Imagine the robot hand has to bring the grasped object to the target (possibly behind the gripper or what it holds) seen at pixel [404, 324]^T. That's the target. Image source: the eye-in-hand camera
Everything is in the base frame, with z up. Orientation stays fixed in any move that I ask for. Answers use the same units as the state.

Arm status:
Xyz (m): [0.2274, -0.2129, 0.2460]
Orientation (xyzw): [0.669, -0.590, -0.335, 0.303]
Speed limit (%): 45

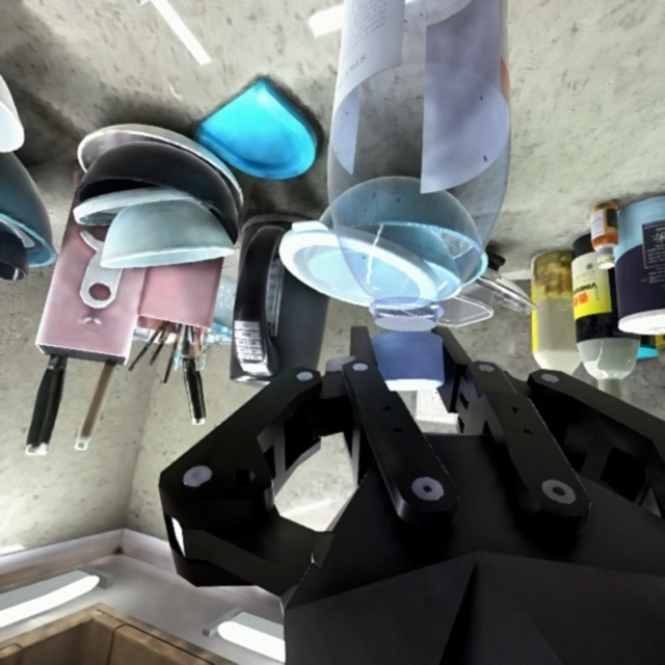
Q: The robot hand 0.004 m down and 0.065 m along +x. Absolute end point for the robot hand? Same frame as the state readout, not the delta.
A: [0.2924, -0.2129, 0.2420]

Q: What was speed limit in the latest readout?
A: 45%
